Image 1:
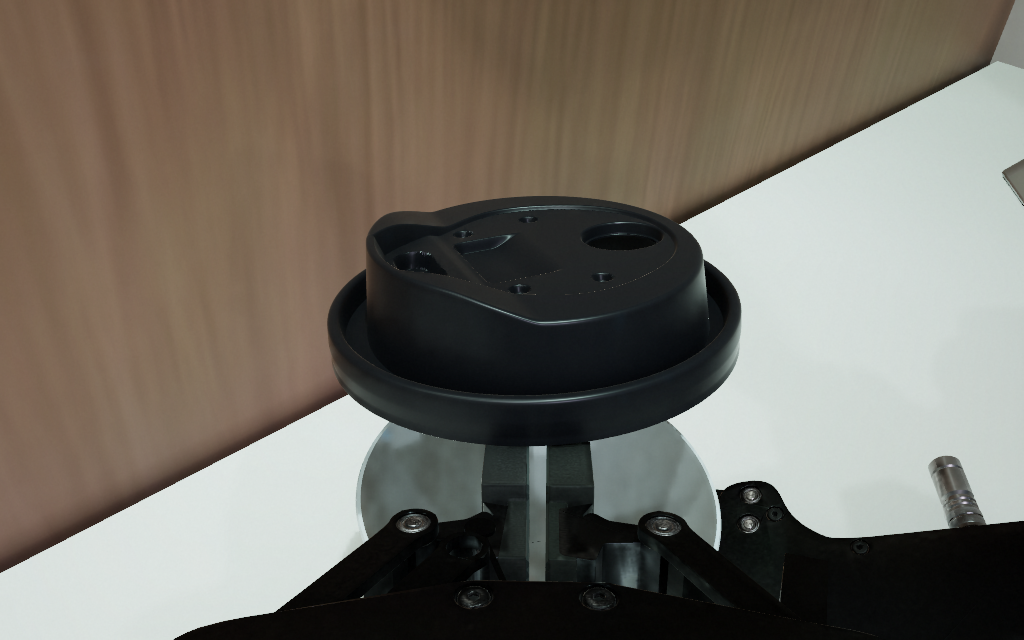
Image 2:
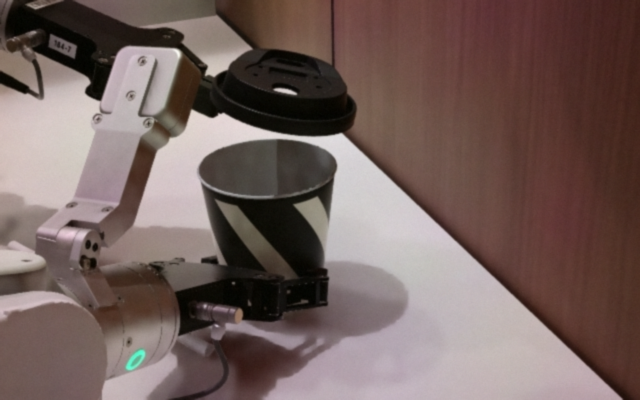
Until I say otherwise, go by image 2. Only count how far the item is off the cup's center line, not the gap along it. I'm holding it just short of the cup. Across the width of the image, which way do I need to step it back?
To the left.
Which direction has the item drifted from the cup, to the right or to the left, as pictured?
It has drifted to the right.
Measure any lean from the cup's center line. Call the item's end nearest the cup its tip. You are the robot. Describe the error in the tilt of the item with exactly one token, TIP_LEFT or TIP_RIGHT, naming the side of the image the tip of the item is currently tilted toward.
TIP_LEFT
